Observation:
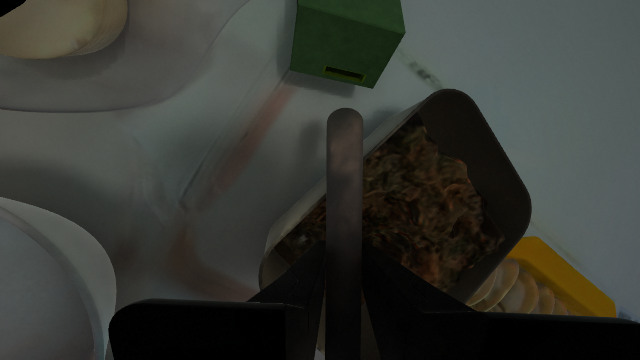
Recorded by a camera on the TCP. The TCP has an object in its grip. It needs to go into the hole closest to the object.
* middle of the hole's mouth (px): (344, 74)
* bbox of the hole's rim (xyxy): [324, 66, 364, 82]
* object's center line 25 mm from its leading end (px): (344, 144)
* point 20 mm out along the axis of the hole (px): (344, 97)
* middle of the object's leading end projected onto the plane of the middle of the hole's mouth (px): (345, 71)

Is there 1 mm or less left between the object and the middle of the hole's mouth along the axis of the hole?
no
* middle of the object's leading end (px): (345, 108)

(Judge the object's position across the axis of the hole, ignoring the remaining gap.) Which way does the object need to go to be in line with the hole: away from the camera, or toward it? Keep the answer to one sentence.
It needs to go away from the camera.

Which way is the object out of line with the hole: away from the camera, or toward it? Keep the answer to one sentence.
It is out of line toward the camera.

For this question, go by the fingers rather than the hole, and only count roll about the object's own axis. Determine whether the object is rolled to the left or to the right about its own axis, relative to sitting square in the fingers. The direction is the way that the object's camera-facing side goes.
left

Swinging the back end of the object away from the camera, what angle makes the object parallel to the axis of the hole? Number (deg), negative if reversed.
-1
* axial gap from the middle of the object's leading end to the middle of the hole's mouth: 30 mm
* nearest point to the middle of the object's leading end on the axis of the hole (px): (344, 110)
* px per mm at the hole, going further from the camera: 1.3
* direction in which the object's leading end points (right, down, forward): [0.05, -0.92, 0.38]

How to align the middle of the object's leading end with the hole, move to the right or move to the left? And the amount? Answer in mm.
0 mm

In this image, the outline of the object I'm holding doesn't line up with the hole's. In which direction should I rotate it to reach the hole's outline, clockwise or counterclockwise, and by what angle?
Clockwise, 19°.
